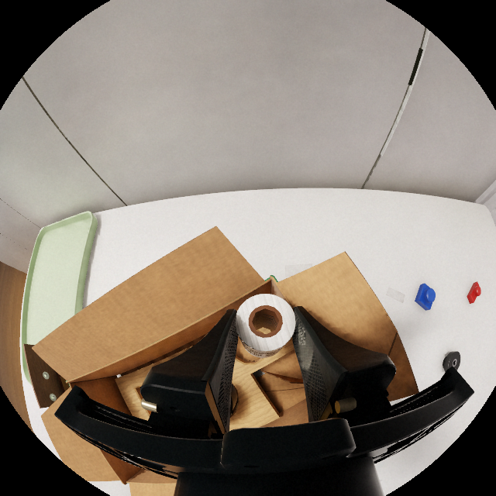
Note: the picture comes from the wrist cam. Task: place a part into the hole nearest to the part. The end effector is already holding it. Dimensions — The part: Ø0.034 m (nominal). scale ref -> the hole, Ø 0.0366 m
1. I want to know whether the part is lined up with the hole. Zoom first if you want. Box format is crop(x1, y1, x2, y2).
crop(210, 270, 320, 380)
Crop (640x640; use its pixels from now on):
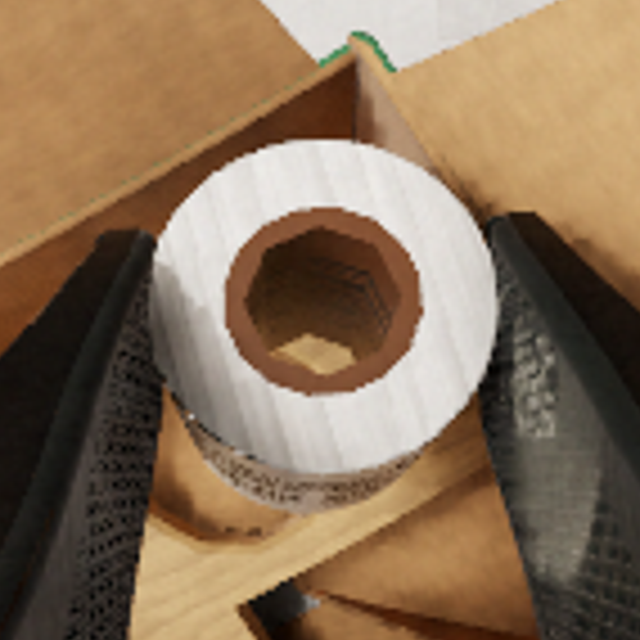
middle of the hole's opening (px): (228, 442)
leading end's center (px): (310, 389)
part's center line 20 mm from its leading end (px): (315, 357)
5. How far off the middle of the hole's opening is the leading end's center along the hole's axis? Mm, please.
Unclear when looking along the axis: roughly 32 to 53 mm. A side view would settle it.
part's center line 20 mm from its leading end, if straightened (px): (306, 399)
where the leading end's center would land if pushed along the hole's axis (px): (316, 373)
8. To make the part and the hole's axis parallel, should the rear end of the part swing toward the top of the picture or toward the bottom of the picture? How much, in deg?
down, 15°
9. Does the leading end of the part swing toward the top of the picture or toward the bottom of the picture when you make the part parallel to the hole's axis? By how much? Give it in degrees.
up, 15°
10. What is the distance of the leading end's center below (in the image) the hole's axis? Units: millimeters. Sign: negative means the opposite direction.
-12
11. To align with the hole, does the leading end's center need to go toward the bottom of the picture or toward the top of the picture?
down
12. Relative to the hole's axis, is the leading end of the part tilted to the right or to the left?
left
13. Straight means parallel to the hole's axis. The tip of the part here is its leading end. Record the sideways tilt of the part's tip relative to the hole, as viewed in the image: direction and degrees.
Left, 3°
